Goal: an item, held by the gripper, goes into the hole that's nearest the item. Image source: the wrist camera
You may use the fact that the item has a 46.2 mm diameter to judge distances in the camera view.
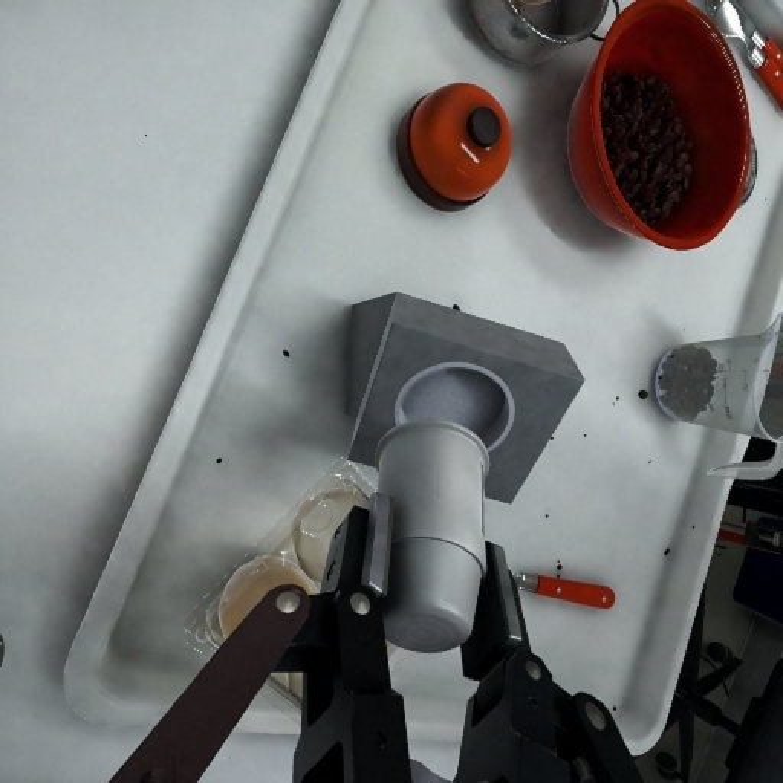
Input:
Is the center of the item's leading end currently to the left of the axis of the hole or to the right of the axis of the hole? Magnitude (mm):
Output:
left, 11 mm
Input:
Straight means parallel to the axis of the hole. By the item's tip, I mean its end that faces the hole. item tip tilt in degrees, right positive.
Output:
3
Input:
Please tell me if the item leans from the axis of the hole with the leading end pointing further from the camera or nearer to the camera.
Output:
nearer
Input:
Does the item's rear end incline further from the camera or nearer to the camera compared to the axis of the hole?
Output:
further
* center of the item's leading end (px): (431, 460)
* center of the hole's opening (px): (453, 415)
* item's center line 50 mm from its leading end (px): (425, 569)
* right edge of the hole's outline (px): (509, 412)
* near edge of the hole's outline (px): (451, 367)
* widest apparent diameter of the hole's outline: 110 px
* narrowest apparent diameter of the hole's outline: 90 px
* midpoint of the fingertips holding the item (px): (428, 531)
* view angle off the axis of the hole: 34°
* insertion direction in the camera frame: [0.06, -0.52, 0.85]
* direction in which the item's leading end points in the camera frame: [0.11, -0.59, 0.80]
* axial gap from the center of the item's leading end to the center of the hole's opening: 33 mm
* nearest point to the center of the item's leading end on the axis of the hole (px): (458, 460)
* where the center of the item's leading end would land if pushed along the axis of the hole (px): (430, 415)
